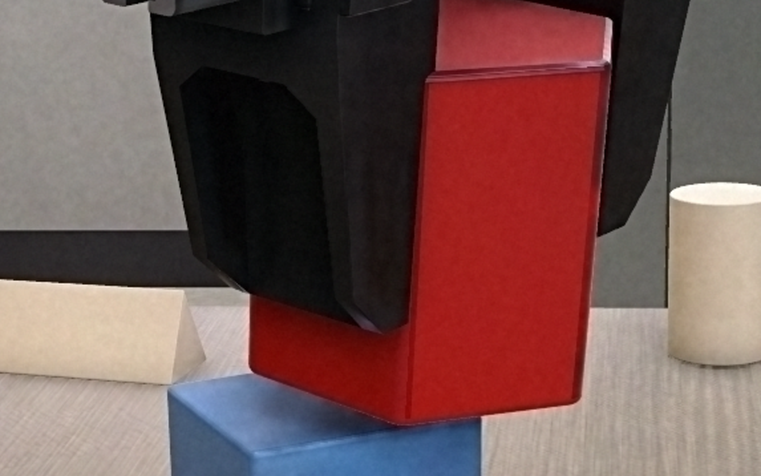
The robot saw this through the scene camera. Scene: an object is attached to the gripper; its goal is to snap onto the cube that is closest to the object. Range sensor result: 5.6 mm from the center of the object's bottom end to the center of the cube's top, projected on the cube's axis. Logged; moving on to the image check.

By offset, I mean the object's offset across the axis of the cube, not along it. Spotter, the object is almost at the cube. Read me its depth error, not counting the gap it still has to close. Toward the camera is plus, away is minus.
+1.0 mm
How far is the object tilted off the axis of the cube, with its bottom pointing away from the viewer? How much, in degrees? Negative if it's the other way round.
6
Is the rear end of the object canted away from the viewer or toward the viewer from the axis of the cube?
toward
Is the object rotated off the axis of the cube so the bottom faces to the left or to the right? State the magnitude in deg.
left, 4°
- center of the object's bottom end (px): (422, 353)
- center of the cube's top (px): (320, 397)
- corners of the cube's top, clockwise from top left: (162, 384), (380, 350), (486, 410), (250, 451)
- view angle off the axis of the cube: 72°
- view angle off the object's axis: 68°
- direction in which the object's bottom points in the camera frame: [-0.04, 0.92, 0.40]
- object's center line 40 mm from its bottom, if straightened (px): (415, 23)
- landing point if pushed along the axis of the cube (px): (423, 396)
